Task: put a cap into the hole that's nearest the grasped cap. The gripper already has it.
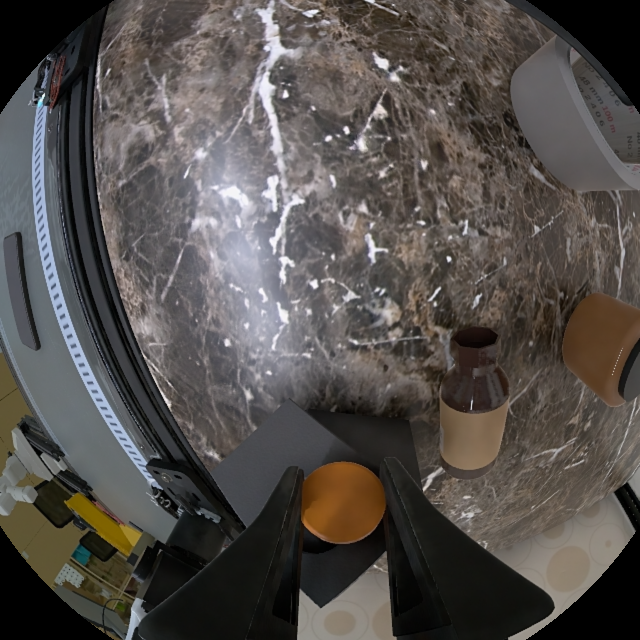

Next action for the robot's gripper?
Swing the cap's tail end 8° toward the bottom of the picture and 9° further from the camera, pivoting on its leading end. Move the cap 8.1 mm toward the bottom of the picture and 13.1 mm further from the camera. Then push it straight in.
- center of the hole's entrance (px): [310, 514]
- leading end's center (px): [342, 506]
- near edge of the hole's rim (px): [350, 528]
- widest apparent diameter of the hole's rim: 81 px
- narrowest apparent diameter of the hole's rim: 77 px
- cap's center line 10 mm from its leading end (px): [341, 501]
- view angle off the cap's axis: 12°
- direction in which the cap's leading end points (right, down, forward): [0.11, 0.79, 0.61]
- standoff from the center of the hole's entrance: 3.6 mm
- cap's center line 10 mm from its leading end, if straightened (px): [336, 503]
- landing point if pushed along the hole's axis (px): [344, 507]
